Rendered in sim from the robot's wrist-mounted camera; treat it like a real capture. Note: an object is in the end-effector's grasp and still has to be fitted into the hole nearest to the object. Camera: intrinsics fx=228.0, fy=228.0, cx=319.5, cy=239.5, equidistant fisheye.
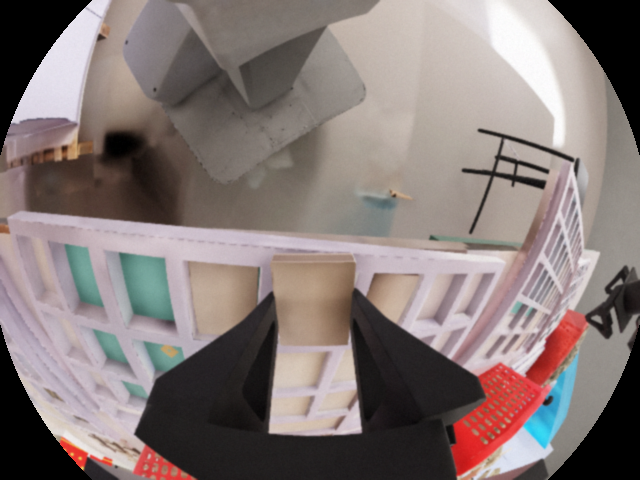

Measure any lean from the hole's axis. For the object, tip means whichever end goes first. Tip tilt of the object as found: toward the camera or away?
As found, the tip is tilted 5.7° away from the camera.

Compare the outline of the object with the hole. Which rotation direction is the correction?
Clockwise

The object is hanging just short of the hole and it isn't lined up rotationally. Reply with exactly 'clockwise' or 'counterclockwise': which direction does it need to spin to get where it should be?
clockwise

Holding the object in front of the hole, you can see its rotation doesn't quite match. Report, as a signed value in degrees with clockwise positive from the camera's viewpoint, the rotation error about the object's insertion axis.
-11.2 degrees

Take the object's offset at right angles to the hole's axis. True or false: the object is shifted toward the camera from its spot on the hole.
True

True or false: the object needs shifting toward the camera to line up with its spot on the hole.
False

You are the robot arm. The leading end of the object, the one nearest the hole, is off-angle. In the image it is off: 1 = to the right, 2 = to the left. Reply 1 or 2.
1
